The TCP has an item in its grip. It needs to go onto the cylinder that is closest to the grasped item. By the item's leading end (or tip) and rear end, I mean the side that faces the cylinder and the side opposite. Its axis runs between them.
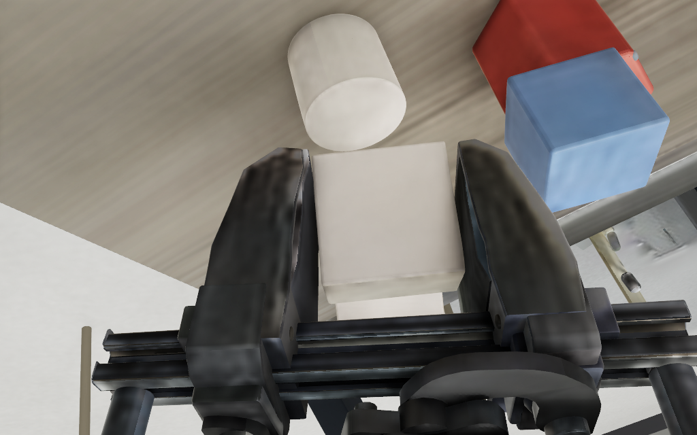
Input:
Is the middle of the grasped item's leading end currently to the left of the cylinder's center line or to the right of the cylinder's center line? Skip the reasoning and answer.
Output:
left

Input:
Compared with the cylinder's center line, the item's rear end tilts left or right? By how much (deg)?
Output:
11 deg left

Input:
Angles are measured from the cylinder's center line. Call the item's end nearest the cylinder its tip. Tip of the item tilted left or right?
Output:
Right

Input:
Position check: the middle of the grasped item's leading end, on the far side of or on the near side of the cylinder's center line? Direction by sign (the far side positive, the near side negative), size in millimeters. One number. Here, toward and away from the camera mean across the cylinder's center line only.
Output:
0.2

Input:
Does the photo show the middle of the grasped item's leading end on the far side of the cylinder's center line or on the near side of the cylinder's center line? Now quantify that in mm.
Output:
0.2 mm to the far side

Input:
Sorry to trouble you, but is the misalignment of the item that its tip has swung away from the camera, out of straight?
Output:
No

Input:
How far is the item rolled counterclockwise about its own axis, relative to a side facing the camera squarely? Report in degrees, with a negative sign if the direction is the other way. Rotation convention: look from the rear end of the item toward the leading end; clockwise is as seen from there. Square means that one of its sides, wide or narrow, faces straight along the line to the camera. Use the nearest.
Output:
-2

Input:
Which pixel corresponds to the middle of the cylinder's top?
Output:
(356, 117)

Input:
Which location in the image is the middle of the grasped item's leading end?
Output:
(378, 203)

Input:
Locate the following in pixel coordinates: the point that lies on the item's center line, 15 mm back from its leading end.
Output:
(385, 258)

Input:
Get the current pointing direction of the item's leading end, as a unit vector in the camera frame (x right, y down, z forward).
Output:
[-0.09, -0.92, 0.37]

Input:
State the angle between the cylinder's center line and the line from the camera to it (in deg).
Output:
46

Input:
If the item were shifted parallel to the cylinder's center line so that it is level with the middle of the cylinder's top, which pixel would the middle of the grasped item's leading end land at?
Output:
(350, 120)
